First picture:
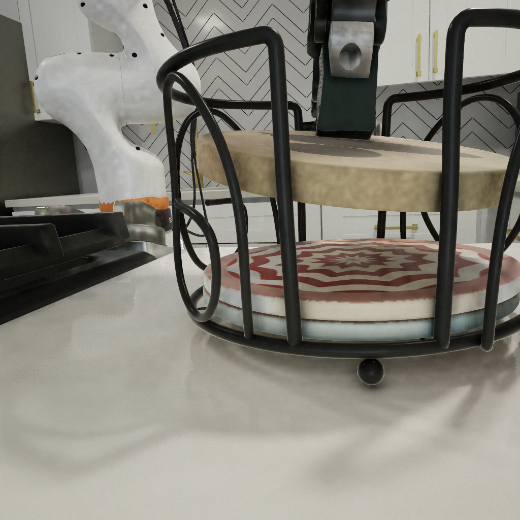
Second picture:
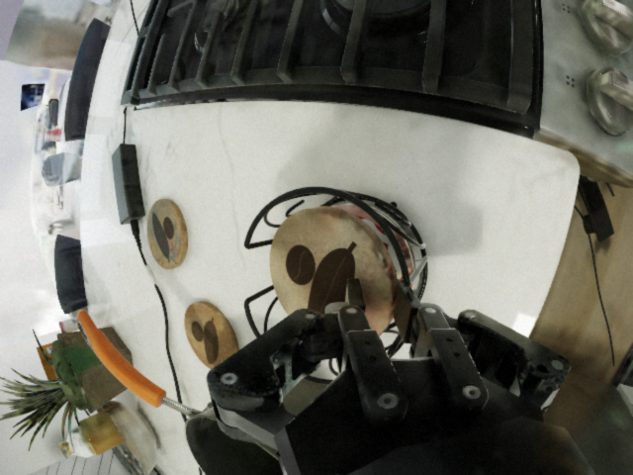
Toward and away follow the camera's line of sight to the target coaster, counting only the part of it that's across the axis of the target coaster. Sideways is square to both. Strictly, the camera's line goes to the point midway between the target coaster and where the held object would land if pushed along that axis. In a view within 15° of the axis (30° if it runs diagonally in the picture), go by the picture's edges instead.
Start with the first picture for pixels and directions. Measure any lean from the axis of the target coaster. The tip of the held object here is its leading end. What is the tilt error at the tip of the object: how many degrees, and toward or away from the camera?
8.5° away from the camera

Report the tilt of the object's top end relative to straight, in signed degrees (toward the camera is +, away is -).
+8.5°

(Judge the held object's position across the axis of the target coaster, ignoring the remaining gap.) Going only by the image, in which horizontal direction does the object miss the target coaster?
Leftward

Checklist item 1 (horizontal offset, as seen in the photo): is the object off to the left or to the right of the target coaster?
Left

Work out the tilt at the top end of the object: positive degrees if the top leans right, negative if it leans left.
+8.1°

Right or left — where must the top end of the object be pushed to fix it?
It must be pushed to the left.
